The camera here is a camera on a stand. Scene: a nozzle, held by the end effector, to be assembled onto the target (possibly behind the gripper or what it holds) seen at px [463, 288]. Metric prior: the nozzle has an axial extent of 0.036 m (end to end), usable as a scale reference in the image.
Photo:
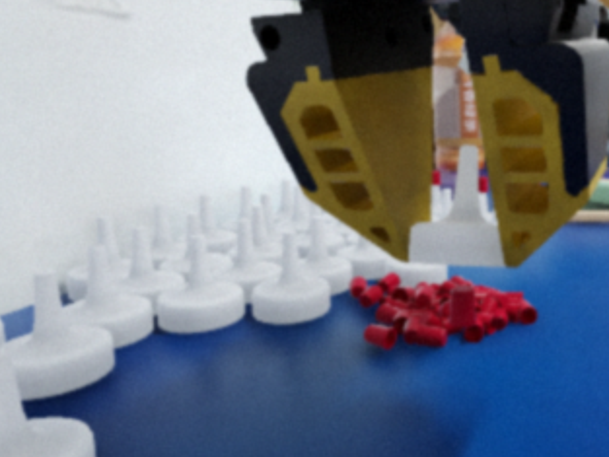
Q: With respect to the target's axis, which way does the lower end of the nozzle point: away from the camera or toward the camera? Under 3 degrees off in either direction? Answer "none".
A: toward
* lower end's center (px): (462, 264)
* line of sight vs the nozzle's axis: 88 degrees
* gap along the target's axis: 7.1 mm
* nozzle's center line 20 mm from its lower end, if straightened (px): (463, 198)
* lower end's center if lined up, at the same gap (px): (463, 265)
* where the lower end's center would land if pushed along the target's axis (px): (462, 286)
